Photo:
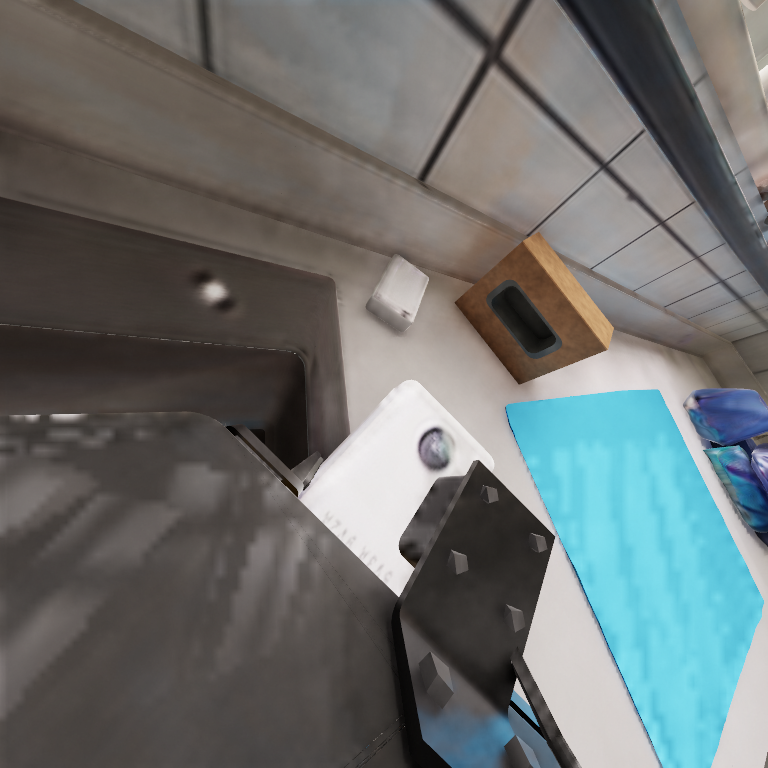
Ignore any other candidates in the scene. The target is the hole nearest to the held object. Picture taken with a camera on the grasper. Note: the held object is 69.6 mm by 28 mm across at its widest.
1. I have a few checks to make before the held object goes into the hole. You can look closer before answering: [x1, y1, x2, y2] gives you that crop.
[330, 260, 690, 620]
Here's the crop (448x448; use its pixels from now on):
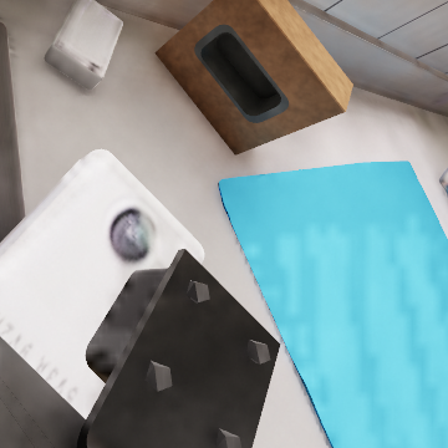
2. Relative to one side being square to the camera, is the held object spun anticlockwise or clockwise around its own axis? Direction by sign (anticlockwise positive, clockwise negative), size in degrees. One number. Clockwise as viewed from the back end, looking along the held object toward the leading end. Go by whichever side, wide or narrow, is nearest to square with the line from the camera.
-19
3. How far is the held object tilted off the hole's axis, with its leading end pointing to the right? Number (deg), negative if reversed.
4
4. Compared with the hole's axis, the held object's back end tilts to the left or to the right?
Left
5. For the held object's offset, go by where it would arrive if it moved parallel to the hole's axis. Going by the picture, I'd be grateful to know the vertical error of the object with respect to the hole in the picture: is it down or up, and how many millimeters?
Up, 2.7 mm
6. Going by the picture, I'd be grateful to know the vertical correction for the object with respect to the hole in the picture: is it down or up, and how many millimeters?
Down, 2.7 mm
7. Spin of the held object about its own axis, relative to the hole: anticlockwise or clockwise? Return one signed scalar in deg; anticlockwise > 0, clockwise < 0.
2
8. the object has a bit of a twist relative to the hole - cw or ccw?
ccw
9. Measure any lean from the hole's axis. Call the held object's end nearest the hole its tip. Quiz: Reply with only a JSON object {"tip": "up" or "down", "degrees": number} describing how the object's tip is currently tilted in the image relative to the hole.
{"tip": "up", "degrees": 16}
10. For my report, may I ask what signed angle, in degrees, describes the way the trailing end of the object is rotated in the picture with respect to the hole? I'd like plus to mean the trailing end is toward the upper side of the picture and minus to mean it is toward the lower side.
-16°
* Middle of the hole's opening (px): x=239, y=75
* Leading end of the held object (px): x=145, y=199
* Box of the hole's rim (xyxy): [200, 32, 280, 116]
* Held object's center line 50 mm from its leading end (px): x=76, y=285
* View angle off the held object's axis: 66°
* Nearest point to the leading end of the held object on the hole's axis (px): x=134, y=197
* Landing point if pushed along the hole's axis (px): x=247, y=74
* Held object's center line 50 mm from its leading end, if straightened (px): x=81, y=277
